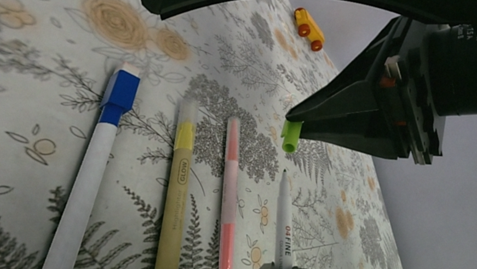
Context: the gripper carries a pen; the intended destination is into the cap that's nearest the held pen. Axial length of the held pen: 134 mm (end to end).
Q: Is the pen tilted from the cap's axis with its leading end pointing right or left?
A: Left

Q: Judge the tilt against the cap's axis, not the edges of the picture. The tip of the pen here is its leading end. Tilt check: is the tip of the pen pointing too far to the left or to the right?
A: left

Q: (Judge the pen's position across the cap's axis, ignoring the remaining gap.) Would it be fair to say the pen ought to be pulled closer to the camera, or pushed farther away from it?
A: pulled

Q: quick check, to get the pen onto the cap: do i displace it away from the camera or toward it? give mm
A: toward the camera, 11 mm

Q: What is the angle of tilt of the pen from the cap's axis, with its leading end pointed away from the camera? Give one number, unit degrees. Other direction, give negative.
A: -7.7

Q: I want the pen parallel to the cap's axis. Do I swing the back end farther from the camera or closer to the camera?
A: Closer

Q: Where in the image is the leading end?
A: x=284, y=168

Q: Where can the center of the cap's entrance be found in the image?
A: x=288, y=147

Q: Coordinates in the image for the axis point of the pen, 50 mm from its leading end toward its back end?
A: x=283, y=239

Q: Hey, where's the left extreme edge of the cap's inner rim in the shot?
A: x=283, y=146

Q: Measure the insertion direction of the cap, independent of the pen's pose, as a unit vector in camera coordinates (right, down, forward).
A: [0.21, -0.58, 0.79]

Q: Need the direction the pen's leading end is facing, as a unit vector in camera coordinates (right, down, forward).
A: [0.04, -0.71, 0.70]

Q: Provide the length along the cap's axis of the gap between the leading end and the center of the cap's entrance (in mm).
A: 11 mm
